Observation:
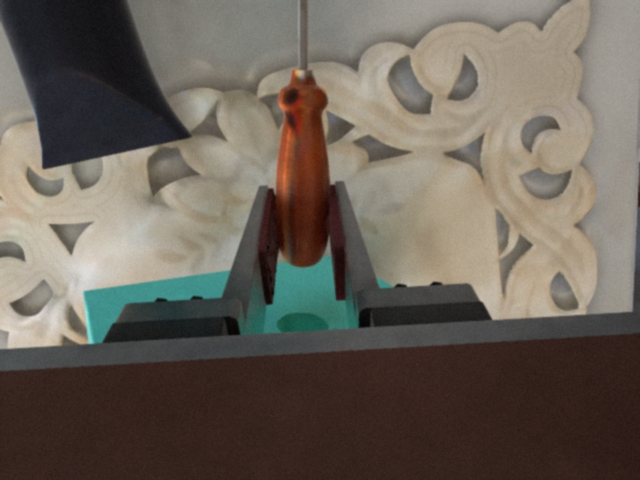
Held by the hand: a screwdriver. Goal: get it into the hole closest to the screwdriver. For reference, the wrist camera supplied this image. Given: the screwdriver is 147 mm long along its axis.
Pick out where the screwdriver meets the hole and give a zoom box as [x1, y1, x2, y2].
[220, 80, 530, 390]
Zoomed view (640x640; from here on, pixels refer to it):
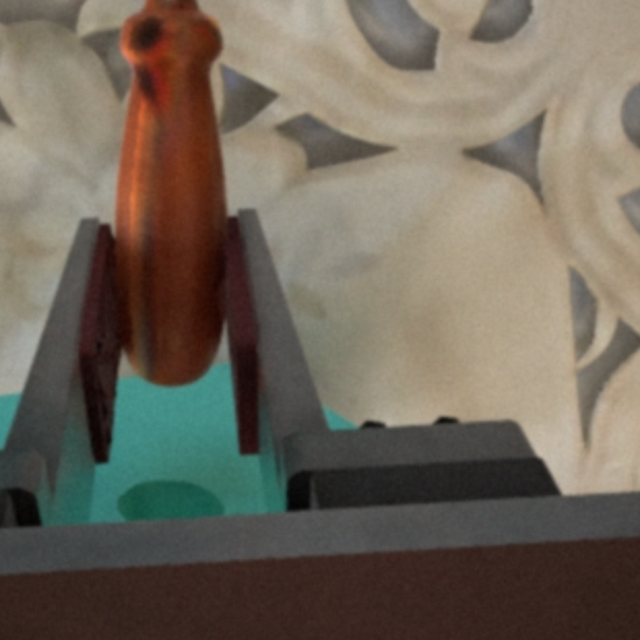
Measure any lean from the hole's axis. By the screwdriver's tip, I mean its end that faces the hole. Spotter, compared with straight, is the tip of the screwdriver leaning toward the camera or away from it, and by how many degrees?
Away from the camera, 5.0°
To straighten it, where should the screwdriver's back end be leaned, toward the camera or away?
It should be leaned away from the camera.
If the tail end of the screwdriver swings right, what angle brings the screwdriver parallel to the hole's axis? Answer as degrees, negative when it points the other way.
+4.1
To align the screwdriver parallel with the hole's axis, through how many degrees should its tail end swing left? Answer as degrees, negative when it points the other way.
-4.1
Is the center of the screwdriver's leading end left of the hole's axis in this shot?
yes
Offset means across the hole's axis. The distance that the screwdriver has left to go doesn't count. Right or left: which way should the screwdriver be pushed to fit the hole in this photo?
It should be pushed to the right.
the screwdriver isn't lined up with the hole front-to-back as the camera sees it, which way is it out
forward, toward the camera
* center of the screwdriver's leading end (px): [171, 378]
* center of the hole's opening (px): [171, 506]
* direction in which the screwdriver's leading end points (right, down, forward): [-0.02, 0.92, 0.40]
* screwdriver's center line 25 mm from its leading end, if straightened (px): [181, 249]
